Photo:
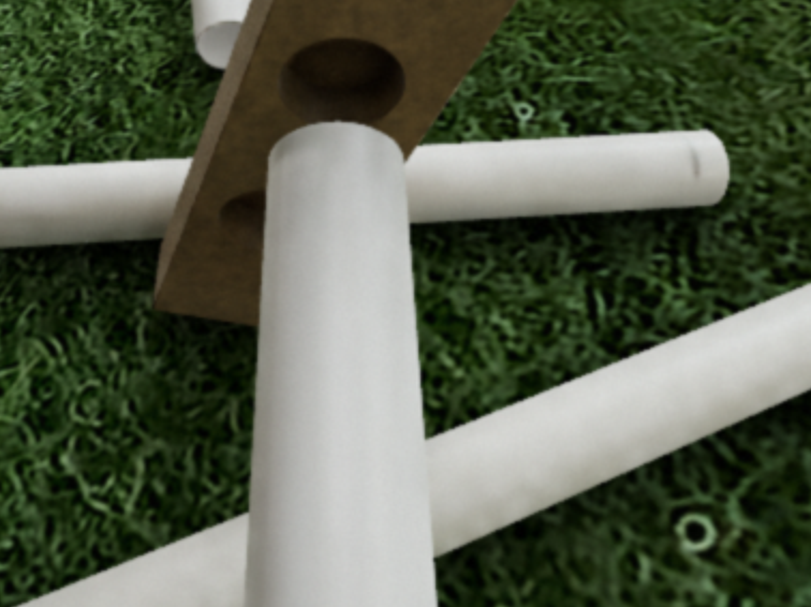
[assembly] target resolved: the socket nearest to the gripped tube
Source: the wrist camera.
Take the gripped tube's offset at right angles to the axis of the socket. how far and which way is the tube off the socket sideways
2 mm left

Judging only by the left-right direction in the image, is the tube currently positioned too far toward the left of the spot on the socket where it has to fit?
Yes

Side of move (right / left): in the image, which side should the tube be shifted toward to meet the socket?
Right

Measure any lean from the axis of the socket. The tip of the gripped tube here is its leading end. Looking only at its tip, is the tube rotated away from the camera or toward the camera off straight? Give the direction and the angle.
Toward the camera, 3°

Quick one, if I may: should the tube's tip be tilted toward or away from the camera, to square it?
Away
